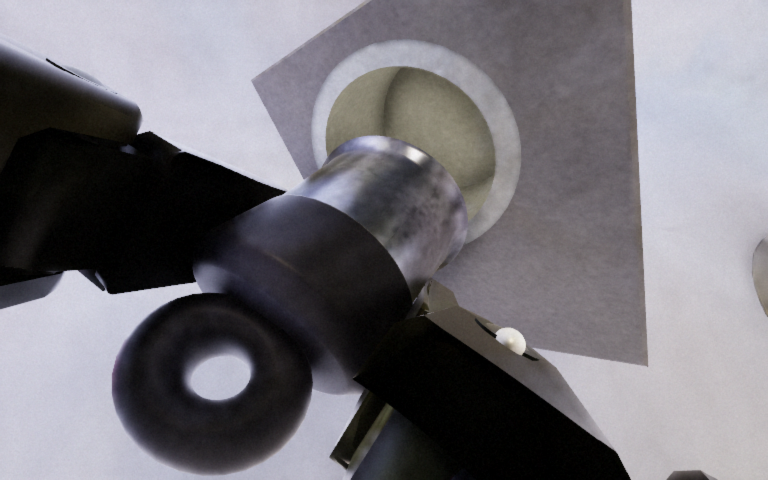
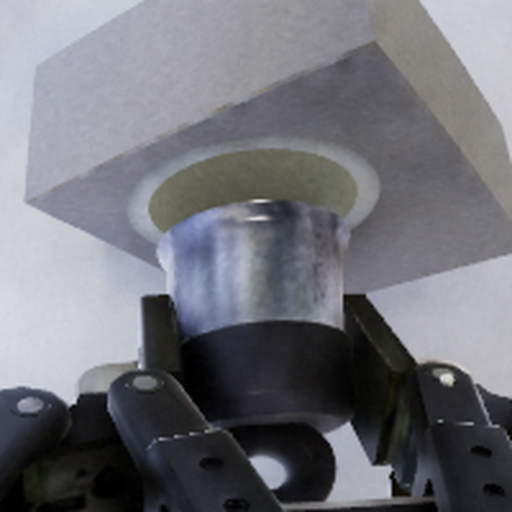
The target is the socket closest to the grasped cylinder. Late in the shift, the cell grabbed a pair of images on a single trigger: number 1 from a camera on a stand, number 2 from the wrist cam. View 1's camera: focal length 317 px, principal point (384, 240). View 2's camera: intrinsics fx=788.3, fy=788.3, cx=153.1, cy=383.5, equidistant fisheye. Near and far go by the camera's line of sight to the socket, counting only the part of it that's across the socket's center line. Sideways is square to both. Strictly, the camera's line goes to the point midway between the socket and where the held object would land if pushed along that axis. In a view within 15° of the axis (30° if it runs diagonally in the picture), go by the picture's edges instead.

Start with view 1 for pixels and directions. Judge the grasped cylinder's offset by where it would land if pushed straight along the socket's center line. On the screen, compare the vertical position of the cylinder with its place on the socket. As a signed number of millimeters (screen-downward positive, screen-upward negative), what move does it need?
-6.3 mm
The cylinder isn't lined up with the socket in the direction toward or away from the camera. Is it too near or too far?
Too far
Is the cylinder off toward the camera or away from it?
away
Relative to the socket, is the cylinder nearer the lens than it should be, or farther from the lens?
Farther
